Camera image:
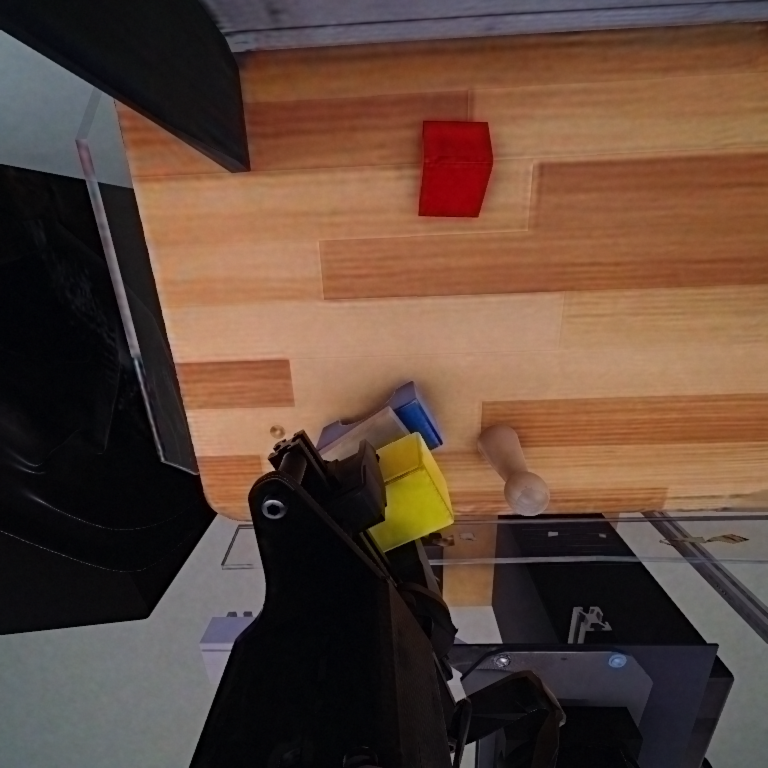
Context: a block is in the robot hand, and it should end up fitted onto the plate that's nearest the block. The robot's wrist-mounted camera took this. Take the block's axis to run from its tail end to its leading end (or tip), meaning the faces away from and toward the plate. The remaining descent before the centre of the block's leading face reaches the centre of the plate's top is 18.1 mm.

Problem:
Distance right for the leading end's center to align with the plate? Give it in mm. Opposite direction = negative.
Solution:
2
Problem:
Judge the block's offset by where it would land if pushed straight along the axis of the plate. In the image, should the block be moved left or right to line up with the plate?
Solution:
Right
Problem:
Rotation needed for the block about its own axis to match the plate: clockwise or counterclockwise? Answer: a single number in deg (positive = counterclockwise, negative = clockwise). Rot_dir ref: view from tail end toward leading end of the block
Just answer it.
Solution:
8.0
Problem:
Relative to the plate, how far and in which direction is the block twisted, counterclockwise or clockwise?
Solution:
It's twisted 8.0° clockwise.
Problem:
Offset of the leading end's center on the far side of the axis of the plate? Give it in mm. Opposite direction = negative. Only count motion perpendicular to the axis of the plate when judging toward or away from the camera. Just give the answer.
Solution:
-3
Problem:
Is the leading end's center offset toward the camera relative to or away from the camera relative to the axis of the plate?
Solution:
Toward
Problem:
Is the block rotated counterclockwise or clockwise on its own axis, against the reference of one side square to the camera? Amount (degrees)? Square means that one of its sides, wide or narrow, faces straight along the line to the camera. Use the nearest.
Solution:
Counterclockwise, 33.0°
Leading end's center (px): (371, 483)
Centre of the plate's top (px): (377, 468)
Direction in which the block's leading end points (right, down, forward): [0.02, -0.30, 0.95]
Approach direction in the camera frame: [0.02, -0.33, 0.94]
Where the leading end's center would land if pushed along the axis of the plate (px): (373, 462)
